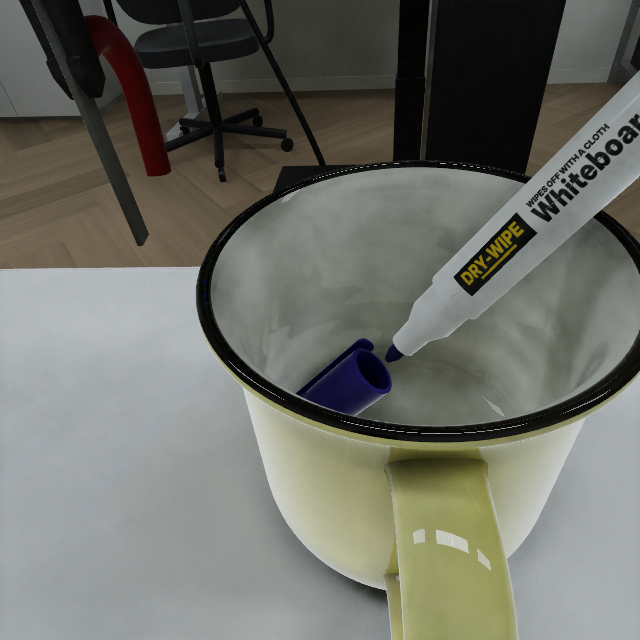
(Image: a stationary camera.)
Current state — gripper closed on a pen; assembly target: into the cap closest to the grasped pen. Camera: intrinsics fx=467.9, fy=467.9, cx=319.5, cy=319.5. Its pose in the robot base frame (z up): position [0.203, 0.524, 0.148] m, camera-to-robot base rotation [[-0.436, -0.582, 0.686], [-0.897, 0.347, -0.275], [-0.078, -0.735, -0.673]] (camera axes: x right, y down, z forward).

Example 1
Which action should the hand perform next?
Swing the pen's rear end 4.8° down in the image and 4.6° away from the camera, pivoting on its leading end. Then push it straight in.

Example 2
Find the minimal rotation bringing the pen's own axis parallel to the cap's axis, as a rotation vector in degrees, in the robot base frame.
[6, -3, 0]

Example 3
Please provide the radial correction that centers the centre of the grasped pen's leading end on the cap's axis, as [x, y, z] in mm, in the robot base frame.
[0.1, 0.1, 0.2]

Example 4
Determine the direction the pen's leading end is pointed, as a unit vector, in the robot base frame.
[0.26, 0.54, -0.80]

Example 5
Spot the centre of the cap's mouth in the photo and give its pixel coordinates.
(373, 370)

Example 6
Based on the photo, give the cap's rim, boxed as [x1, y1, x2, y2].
[356, 351, 389, 389]

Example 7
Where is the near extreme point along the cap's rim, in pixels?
(363, 377)

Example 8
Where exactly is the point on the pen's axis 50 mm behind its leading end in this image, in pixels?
(520, 235)

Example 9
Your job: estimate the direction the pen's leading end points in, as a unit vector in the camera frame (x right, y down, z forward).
[-0.53, 0.63, 0.57]

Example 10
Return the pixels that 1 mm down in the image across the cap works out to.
3.4

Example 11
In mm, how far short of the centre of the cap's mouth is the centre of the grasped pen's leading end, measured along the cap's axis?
5.4 mm

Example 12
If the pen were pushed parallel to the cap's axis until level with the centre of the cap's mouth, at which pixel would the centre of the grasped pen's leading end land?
(373, 370)

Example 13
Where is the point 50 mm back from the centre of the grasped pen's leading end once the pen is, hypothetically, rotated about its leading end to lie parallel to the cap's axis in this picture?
(536, 246)

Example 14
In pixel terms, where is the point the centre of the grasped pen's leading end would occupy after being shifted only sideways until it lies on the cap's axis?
(385, 360)
